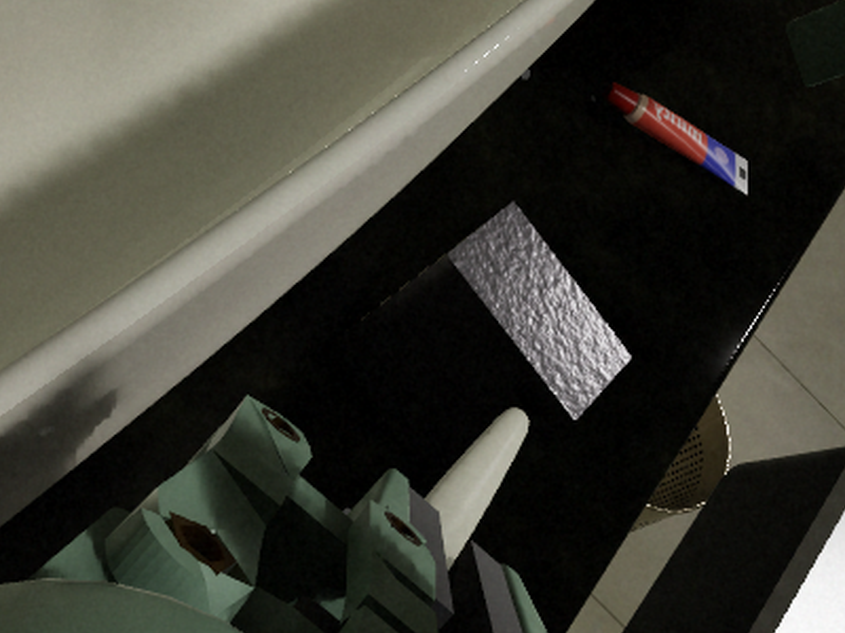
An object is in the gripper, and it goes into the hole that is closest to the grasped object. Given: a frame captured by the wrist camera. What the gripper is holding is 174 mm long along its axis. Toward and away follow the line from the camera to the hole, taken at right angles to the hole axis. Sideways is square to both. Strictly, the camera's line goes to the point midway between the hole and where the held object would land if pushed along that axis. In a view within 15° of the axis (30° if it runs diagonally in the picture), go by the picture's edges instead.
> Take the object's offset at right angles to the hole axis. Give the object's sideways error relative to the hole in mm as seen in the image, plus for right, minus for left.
+1.1 mm
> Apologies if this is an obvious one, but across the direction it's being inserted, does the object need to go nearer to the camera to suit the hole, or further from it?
further
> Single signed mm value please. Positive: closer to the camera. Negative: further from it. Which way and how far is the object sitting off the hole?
5.6
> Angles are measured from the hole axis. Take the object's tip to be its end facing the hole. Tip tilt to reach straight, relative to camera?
8.0° toward the camera.
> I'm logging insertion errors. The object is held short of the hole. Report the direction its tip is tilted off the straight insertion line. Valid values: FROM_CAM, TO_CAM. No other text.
FROM_CAM
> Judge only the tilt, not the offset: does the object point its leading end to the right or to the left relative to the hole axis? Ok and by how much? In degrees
5.7° left
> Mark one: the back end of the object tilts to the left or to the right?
right
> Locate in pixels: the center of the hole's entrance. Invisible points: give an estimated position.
(528, 398)
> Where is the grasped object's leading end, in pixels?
(522, 412)
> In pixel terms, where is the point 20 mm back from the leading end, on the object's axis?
(485, 464)
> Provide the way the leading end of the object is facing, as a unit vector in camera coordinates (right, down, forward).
[0.48, -0.54, 0.69]
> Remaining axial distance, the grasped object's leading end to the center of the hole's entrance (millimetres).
8.9 mm
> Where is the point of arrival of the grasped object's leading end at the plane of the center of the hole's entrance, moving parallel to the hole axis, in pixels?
(542, 391)
